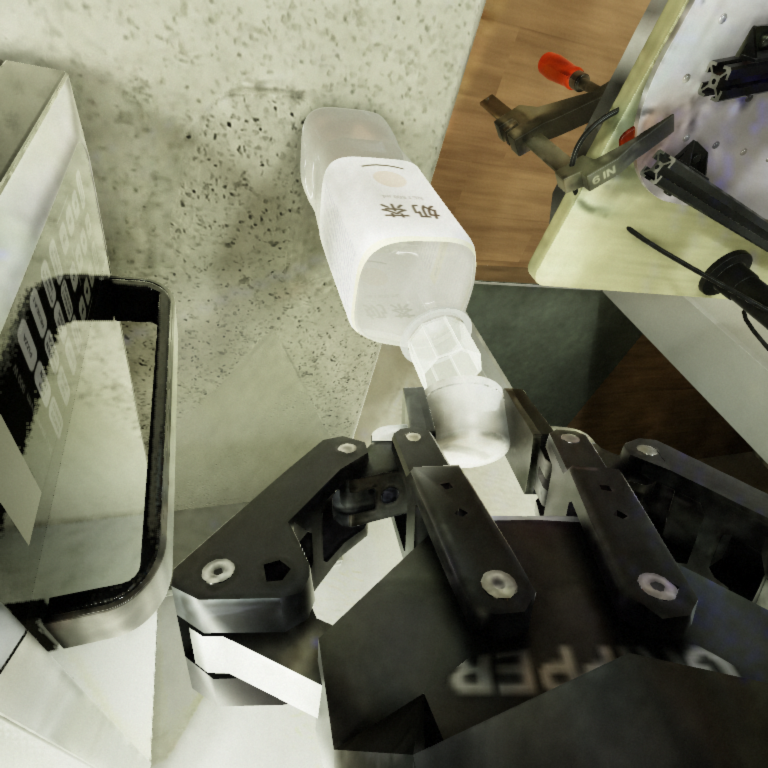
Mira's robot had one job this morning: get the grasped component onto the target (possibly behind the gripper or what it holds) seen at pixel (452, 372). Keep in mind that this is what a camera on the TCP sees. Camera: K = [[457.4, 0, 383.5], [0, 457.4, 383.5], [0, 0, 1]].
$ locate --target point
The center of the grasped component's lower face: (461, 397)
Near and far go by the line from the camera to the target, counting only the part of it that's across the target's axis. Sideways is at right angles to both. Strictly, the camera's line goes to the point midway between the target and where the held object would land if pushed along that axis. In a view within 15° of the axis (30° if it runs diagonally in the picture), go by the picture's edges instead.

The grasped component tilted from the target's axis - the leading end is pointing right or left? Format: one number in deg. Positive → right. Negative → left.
18

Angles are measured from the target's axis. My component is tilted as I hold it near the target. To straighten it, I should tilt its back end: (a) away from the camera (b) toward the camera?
b

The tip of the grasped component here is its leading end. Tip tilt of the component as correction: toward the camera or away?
As correction, the tip should be tilted 3° away from the camera.

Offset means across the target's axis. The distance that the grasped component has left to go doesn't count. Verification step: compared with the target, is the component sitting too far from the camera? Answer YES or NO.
NO

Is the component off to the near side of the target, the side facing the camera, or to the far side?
near

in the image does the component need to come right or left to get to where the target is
right

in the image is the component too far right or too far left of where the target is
too far left

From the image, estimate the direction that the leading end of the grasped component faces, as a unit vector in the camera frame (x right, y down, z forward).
[0.01, -0.85, 0.52]

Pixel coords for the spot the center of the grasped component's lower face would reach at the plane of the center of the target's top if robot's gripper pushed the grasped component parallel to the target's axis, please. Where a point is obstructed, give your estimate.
(447, 370)

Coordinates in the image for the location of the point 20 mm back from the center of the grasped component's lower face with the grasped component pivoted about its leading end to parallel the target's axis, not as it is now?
(482, 440)
